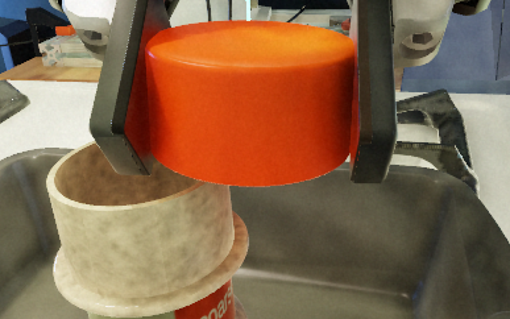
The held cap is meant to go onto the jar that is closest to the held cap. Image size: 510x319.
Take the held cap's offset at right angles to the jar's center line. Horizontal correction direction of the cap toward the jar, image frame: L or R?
L

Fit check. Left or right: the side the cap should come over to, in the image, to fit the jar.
Left

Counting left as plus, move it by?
24.8 mm

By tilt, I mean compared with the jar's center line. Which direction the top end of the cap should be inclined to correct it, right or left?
It should be inclined to the left.

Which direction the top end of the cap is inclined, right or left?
It is inclined to the right.

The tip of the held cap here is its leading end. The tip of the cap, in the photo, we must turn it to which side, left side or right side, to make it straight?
right
